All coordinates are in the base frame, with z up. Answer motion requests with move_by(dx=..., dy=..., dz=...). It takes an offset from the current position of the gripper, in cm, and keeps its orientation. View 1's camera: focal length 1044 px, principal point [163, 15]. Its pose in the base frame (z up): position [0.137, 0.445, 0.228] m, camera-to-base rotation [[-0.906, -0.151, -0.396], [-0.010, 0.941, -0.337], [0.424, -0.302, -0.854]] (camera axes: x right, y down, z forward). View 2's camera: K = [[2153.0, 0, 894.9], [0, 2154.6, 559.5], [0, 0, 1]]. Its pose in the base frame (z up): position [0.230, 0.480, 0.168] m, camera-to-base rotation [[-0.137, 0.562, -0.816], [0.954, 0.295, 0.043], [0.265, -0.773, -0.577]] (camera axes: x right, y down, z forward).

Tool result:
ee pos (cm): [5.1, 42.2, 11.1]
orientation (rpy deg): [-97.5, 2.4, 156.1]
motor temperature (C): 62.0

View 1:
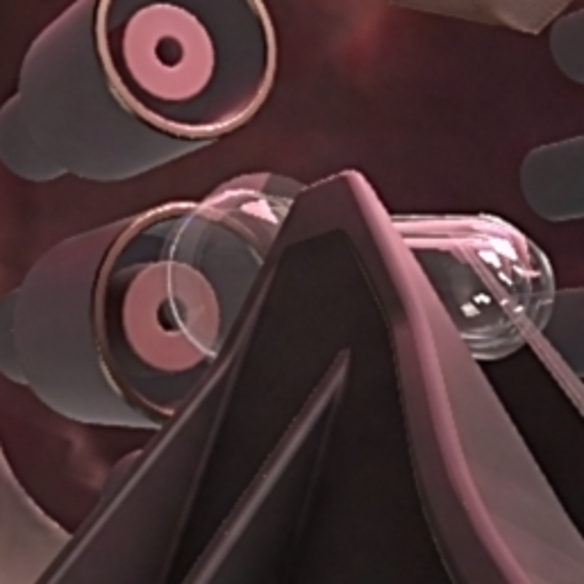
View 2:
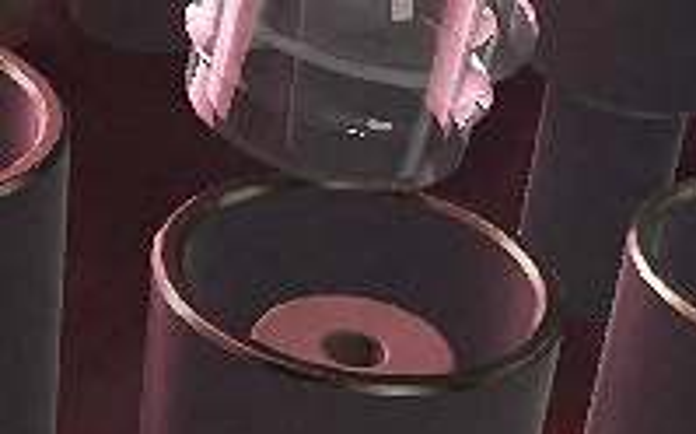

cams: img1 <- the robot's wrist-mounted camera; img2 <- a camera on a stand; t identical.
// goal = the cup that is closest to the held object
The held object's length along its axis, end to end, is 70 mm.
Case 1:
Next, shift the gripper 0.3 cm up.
move_by(dx=0.0, dy=0.0, dz=0.3)
